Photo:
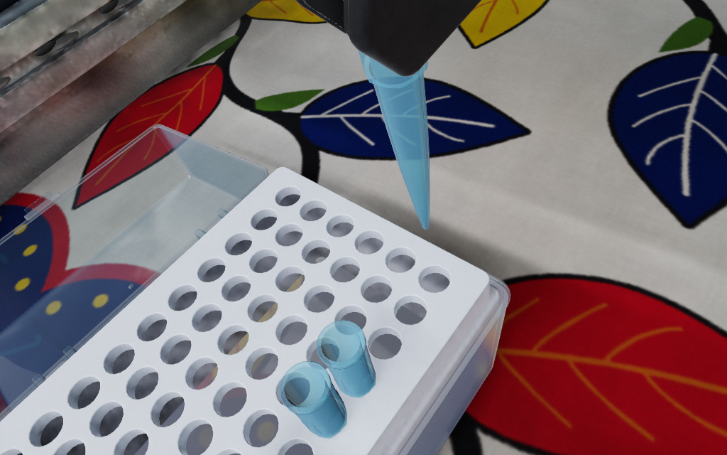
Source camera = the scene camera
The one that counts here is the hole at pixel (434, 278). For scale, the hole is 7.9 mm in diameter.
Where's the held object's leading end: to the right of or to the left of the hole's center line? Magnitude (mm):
Left, 1.1 mm
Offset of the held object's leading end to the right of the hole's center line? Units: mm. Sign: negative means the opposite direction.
-1.1
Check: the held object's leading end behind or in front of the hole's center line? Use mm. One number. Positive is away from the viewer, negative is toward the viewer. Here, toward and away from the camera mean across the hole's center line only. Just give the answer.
3.6
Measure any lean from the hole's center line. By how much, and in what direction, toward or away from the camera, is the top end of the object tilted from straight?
12° toward the camera
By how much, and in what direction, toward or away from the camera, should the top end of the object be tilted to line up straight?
12° away from the camera
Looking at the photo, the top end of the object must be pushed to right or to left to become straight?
right
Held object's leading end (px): (425, 226)
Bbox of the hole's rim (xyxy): [418, 265, 450, 292]
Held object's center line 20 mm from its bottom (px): (417, 182)
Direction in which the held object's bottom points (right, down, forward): [0.19, 0.42, 0.89]
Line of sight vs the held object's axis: 25 degrees
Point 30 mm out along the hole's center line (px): (429, 201)
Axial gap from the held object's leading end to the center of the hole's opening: 17.0 mm
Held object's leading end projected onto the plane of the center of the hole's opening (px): (429, 266)
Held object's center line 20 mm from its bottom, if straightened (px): (420, 165)
